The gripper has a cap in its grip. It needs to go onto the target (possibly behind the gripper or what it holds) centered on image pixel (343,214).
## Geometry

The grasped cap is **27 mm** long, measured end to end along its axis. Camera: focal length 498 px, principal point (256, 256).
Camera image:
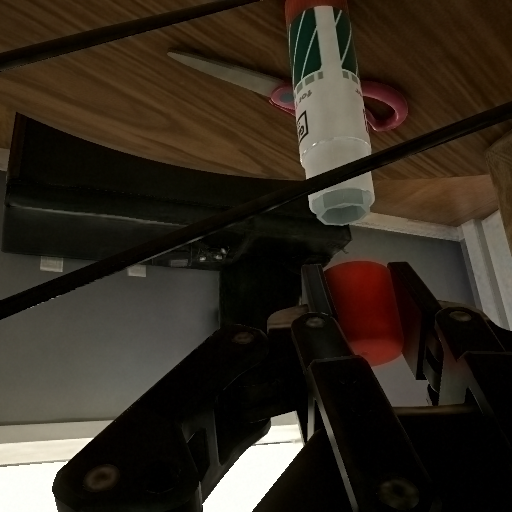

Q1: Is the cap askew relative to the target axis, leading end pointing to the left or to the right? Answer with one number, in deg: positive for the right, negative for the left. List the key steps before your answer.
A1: Leading end at (352, 281)
20 mm back along its center line: (361, 335)
If it were straight, that would be at (360, 339)
The difference has a component of 1.7 px to the right
At about 3.14 px/mm, that's 1.7 / 3.14 = 0.5 mm
Its tail end leans asin(0.5 / 20) = 1° that way, so its leading end points to the left
Answer: -1
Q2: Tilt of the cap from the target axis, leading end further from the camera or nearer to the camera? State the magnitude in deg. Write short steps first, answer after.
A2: If it were straight, the cap would be seen about 73° from end-on
It's seen about 59° from end-on
Its tail end leans 73 - 59 = 14° nearer to the camera, so its leading end points further from the camera
Answer: further, 14°
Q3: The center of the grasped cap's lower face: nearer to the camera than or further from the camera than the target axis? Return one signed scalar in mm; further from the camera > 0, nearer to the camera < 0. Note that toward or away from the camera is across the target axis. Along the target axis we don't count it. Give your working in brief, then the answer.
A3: Leading end at (352, 281), target at (343, 214)
Gap along the axis ≈ 24.7 mm
Pushed straight on, it lands at (344, 216)
Its miss has a component of 1.9 px further from the camera
Scale that way ≈ 1.17 px/mm
Offset = 1.9 / 1.17 = 1.6 mm
Answer: 1.6
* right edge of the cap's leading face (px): (392, 276)
